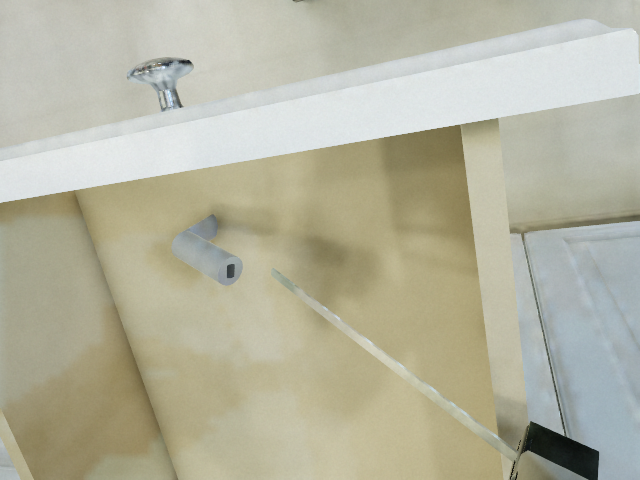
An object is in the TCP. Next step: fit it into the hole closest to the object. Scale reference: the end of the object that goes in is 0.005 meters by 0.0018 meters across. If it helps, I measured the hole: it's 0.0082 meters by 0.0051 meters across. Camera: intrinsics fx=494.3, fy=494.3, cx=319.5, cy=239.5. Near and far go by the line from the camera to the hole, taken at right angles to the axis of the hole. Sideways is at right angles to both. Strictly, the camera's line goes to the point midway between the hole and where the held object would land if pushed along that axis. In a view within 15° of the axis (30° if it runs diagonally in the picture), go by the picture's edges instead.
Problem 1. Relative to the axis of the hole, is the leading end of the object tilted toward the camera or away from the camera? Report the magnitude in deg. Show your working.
If it were straight, the object would be seen about 50° from end-on
It's seen about 49° from end-on
Its rear end leans 50 - 49 = 1° toward the camera, so its leading end points away from the camera
Final answer: away, 1°

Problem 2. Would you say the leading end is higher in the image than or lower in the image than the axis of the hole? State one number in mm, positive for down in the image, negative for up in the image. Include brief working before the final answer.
Leading end at (272, 271), hole at (230, 271)
Gap along the axis ≈ 26.3 mm
Pushed straight in, it lands at (237, 253)
Its miss has a component of 18.8 px up in the image
Scale that way ≈ 1.95 px/mm
Offset = 18.8 / 1.95 = 9.6 mm
Final answer: -9.6

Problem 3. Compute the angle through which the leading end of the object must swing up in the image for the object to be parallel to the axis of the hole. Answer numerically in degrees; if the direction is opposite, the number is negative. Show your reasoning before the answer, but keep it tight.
Leading end at (272, 271)
50 mm back along its center line: (343, 325)
If it were straight, that would be at (352, 313)
The difference has a component of 14.6 px down in the image
At about 2.37 px/mm, that's 14.6 / 2.37 = 6.2 mm
Its rear end leans asin(6.2 / 50) = 7° that way, so its leading end points up in the image
Final answer: -7
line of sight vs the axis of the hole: 46°
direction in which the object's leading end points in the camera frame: [-0.66, -0.41, 0.63]
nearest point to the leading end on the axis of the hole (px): (264, 290)
